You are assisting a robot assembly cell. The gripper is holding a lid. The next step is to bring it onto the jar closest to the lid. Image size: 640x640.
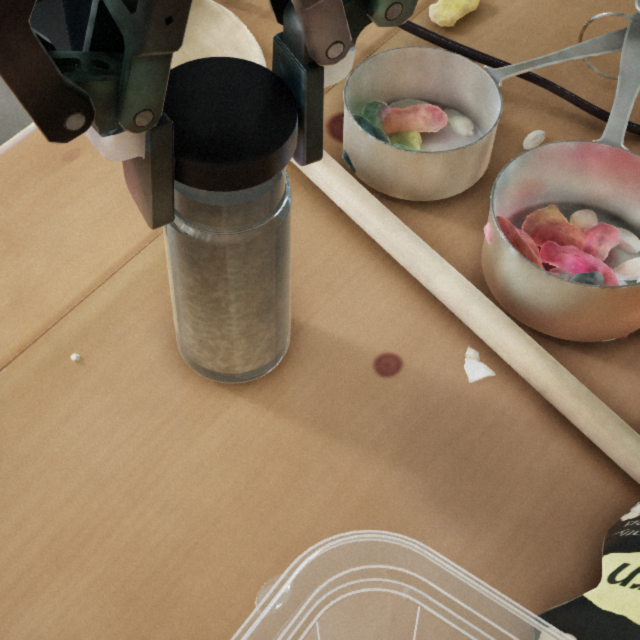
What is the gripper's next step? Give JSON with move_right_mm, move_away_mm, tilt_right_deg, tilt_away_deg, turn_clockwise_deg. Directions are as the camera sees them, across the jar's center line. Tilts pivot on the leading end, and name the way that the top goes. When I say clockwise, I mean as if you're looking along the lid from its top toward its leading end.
{"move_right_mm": 0.4, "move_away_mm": -2.4, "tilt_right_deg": -2, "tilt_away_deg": 3, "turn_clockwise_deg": 0}

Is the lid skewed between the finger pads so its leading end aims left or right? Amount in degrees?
0 degrees

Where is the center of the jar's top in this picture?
(224, 161)

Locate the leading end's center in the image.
(221, 135)

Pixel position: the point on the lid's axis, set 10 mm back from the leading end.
(221, 110)

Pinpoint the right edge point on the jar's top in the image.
(285, 158)

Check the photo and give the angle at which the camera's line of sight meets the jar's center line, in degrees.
46 degrees

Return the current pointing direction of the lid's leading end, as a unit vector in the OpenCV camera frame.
[-0.06, 0.57, 0.82]

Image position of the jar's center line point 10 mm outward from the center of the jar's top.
(223, 135)

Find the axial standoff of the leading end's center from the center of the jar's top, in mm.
7.8 mm
